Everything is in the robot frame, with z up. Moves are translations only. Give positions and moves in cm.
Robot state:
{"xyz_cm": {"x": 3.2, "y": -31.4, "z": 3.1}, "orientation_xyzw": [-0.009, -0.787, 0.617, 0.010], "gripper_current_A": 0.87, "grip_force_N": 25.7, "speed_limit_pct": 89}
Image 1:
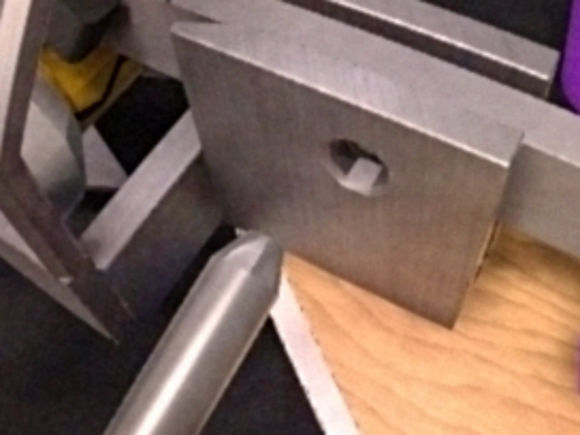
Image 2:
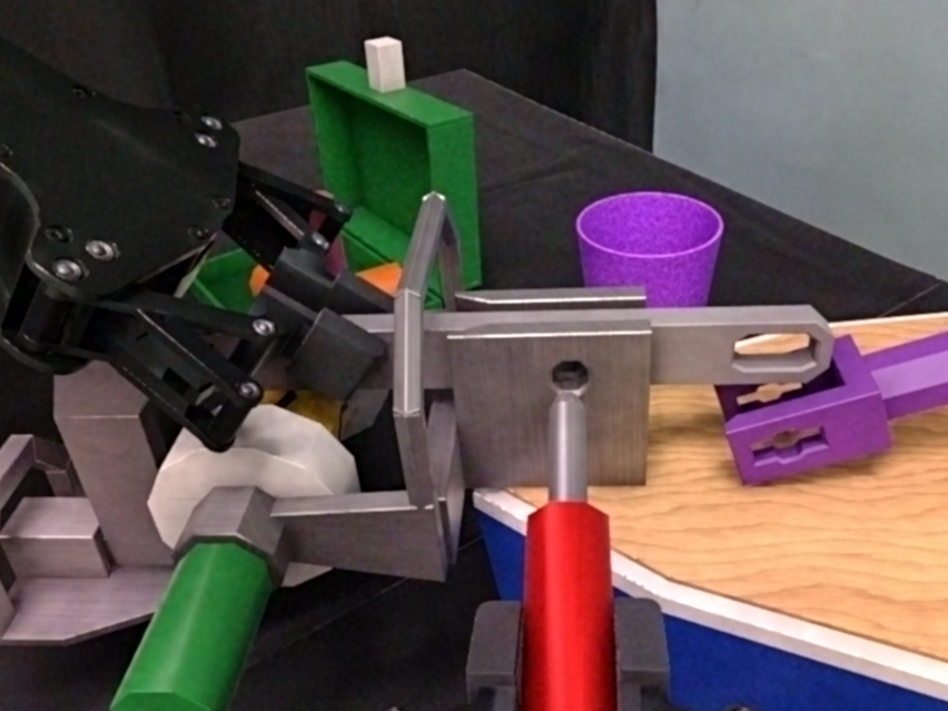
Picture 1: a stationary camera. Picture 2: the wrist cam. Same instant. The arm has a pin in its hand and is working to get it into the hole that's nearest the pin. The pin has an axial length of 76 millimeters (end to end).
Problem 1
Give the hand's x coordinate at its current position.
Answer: 3.2
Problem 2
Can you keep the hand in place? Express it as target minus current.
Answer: {"x": 0.0, "y": 0.0, "z": 0.0}
